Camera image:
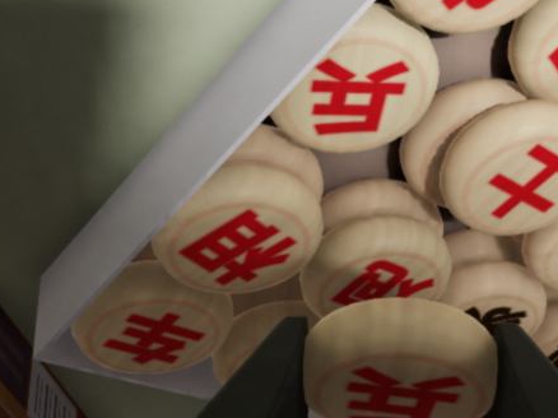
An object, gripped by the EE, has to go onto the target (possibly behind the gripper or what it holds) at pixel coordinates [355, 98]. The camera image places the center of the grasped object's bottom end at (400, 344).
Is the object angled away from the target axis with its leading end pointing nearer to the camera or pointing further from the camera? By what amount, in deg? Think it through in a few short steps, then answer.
Leading end at (400, 344)
10 mm back along its center line: (398, 414)
If it were straight, that would be at (416, 413)
The difference has a component of 1.1 px nearer to the camera
At about 3.75 px/mm, that's 1.1 / 3.75 = 0.3 mm
Its tail end leans asin(0.3 / 10) = 2° that way, so its leading end points further from the camera
Answer: 2 degrees further
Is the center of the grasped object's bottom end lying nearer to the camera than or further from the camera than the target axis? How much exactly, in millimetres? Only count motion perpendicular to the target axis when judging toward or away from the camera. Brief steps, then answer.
Leading end at (400, 344), target at (355, 98)
Gap along the axis ≈ 33.7 mm
Pushed straight on, it lands at (357, 164)
Its miss has a component of 64.7 px further from the camera
Scale that way ≈ 4.6 px/mm
Offset = 64.7 / 4.6 = 14.1 mm
Answer: 14.1 mm further
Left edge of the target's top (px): (272, 118)
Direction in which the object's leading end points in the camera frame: [0.02, -0.72, 0.70]
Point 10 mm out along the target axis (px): (367, 145)
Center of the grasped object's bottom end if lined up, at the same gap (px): (401, 281)
